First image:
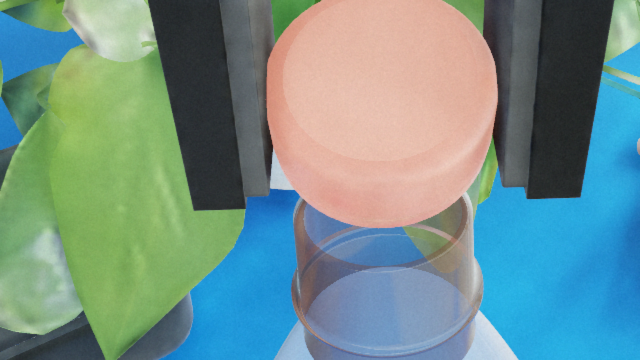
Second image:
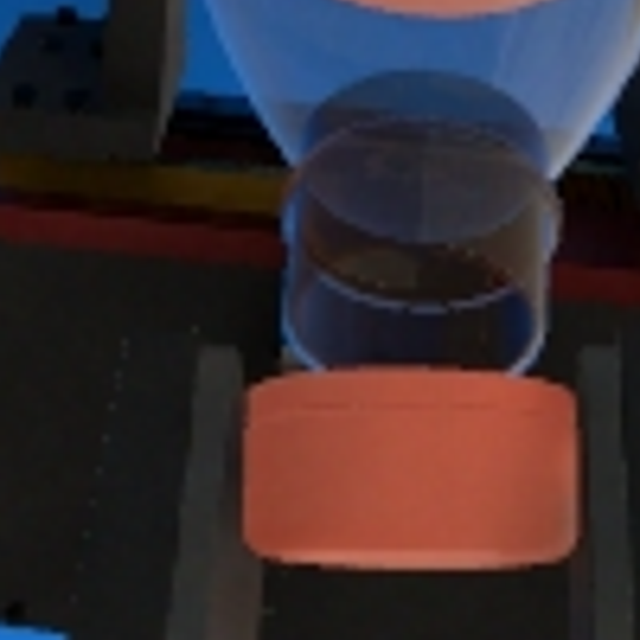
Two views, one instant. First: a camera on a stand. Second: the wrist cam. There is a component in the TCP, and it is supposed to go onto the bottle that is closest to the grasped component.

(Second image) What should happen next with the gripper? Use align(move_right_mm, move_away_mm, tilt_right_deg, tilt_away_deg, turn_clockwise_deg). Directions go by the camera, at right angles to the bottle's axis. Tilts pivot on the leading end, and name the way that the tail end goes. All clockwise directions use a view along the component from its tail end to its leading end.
align(-0.1, 4.3, -2, -26, 0)
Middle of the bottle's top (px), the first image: [382, 212]
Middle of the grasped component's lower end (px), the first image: [381, 131]
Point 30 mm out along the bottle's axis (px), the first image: [372, 25]
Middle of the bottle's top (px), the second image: [414, 327]
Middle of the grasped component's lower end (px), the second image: [412, 393]
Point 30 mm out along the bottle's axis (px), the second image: [398, 604]
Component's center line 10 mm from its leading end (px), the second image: [410, 504]
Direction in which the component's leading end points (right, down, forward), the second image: [0.03, -0.97, 0.24]
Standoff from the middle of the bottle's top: 10.9 mm
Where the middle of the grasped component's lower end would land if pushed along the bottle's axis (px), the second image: [416, 299]
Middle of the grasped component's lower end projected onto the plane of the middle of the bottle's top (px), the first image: [384, 193]

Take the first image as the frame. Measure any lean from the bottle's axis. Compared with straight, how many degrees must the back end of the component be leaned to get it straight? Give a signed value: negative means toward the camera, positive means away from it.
+26°

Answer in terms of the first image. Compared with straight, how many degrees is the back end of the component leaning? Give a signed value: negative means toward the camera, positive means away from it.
-26°
